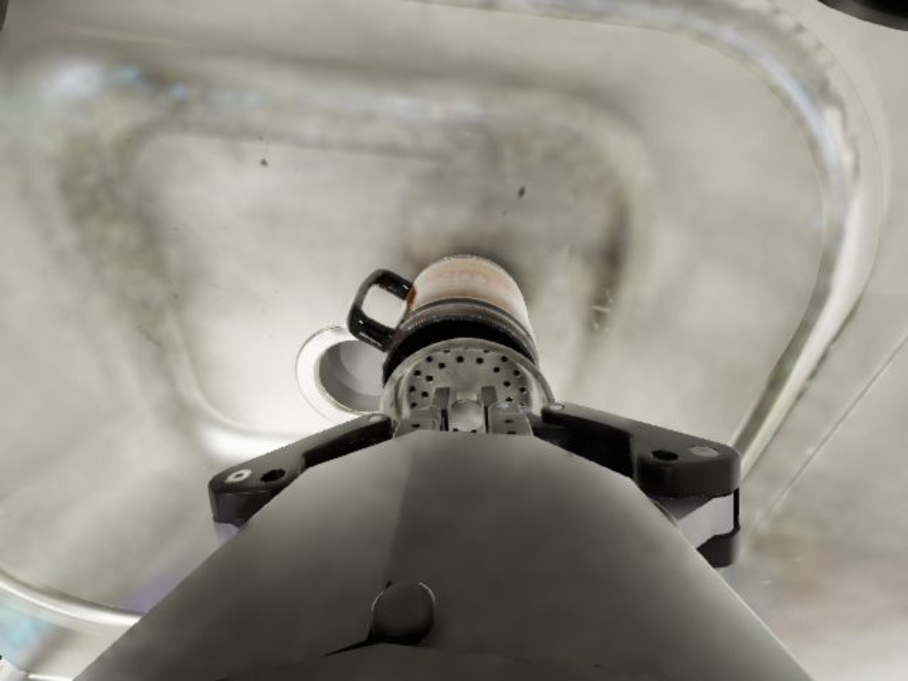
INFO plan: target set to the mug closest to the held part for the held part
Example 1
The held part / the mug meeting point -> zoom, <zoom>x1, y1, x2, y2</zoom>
<zoom>320, 210, 620, 510</zoom>
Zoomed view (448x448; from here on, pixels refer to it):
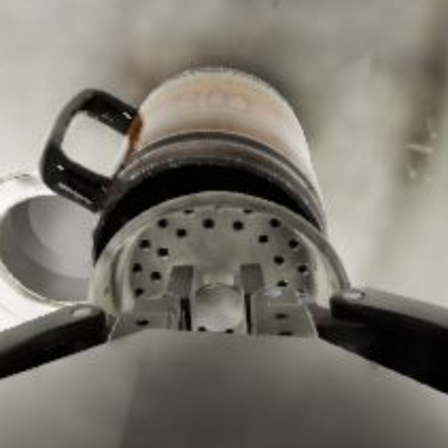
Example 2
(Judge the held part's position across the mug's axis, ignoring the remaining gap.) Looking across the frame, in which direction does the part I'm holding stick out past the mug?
To the right.
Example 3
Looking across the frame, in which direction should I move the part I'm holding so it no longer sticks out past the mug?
To the left.
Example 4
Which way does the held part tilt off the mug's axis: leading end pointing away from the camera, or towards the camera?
away
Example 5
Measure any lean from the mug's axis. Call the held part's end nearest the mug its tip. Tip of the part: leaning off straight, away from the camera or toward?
Away
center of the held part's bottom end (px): [219, 279]
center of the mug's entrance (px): [209, 267]
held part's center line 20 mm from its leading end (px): [218, 314]
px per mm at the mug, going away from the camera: 2.3
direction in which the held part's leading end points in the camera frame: [0.05, -0.40, 0.92]
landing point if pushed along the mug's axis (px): [219, 268]
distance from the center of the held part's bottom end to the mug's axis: 3.8 mm
